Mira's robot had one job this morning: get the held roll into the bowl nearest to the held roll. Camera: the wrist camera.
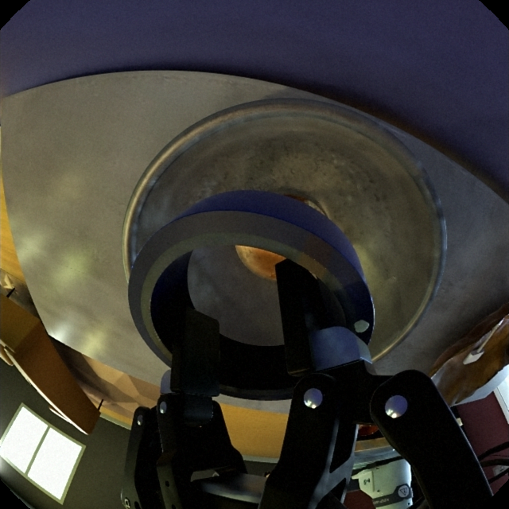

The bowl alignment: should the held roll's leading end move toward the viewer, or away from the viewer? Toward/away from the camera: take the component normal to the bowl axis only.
Away
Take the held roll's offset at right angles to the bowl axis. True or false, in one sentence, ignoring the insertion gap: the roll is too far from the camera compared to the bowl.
False, it is not too far from the camera.
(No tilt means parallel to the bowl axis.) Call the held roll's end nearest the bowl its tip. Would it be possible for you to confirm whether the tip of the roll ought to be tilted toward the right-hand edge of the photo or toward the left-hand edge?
It ought to be tilted toward the left-hand edge.
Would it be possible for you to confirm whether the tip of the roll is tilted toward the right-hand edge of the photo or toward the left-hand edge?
It is tilted toward the right-hand edge.
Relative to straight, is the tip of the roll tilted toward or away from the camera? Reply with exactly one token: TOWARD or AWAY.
AWAY
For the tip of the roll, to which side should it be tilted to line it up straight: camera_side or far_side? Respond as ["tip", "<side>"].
["tip", "camera_side"]
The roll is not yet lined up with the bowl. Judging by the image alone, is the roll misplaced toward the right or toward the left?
Toward the left
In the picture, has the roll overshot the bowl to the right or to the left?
It has overshot to the left.
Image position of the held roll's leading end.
[255, 300]
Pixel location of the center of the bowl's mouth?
[287, 298]
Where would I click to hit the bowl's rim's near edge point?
[295, 109]
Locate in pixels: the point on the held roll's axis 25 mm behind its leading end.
[244, 342]
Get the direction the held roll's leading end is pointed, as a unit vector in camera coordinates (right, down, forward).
[0.15, -0.44, 0.88]
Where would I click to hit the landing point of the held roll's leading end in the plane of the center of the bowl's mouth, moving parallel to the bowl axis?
[258, 275]
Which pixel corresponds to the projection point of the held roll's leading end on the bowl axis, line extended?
[288, 325]
